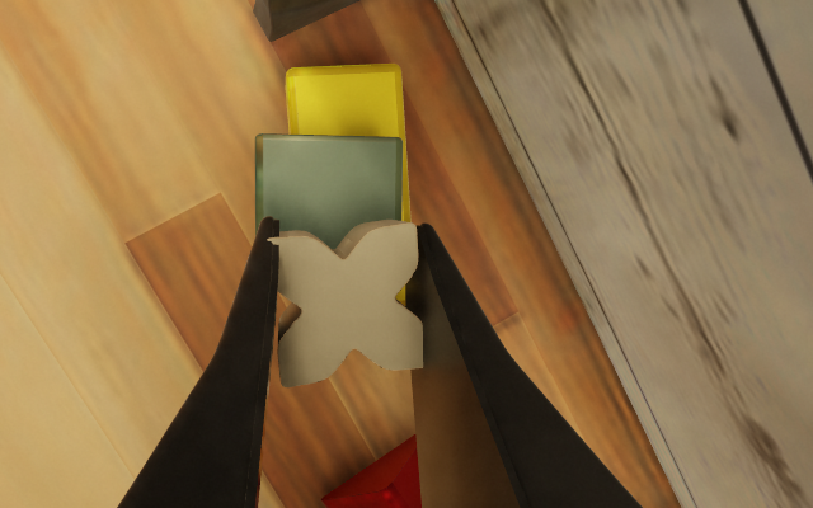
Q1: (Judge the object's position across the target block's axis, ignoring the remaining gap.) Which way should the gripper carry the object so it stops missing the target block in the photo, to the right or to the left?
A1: It should carry it to the left.

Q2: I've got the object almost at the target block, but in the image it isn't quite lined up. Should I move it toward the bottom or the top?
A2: top

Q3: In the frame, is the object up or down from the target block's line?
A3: It's down from the line in the frame.

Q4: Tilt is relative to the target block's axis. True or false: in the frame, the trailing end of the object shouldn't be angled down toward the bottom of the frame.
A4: False

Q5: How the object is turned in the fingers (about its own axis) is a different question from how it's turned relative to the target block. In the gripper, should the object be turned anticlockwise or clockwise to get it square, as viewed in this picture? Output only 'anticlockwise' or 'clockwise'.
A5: clockwise

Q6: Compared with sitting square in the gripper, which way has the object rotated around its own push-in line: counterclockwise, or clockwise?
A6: It has rotated counterclockwise, by 9 degrees.

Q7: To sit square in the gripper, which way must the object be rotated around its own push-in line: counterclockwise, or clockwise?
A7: It must be rotated clockwise, by 9 degrees.

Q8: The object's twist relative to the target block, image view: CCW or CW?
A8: CCW
